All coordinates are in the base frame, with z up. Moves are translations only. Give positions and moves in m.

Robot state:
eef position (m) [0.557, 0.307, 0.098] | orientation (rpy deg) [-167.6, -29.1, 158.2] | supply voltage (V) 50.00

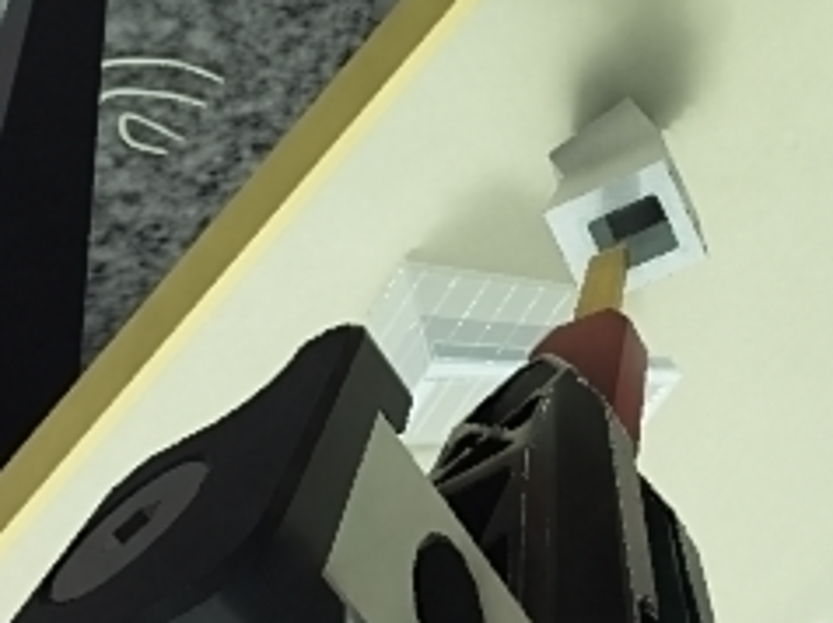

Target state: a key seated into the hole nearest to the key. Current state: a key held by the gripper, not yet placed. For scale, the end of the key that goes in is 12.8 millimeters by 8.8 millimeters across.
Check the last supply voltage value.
50.00 V
